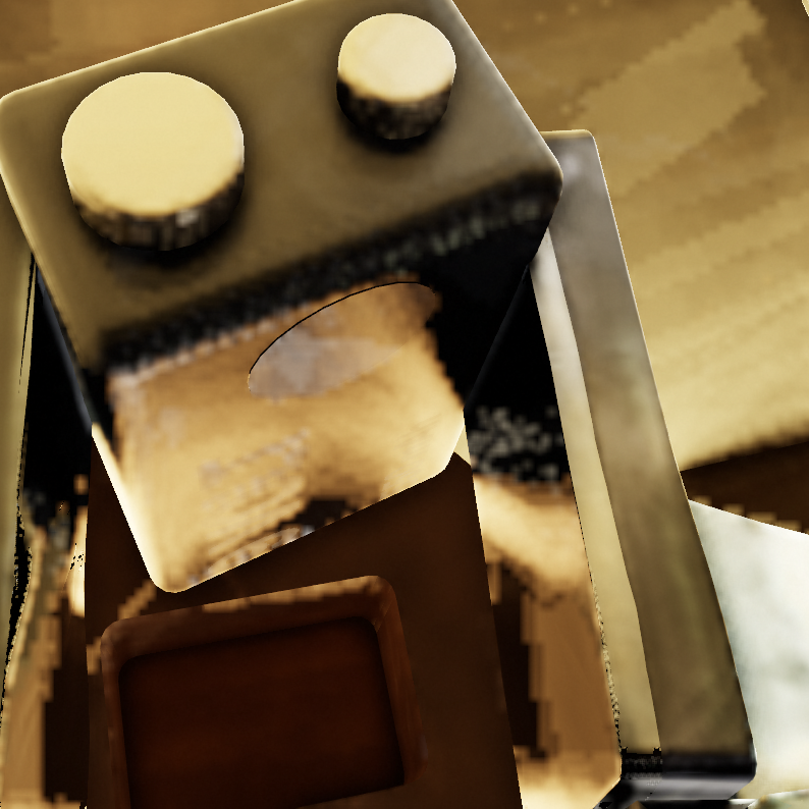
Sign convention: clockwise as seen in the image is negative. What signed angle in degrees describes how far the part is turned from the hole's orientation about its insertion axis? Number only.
15
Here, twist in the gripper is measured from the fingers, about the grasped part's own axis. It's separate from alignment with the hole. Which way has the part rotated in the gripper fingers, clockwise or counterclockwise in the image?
Counterclockwise
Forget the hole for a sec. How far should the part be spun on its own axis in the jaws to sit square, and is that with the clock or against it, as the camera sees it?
22 degrees with the clock
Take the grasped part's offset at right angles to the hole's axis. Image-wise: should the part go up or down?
Down
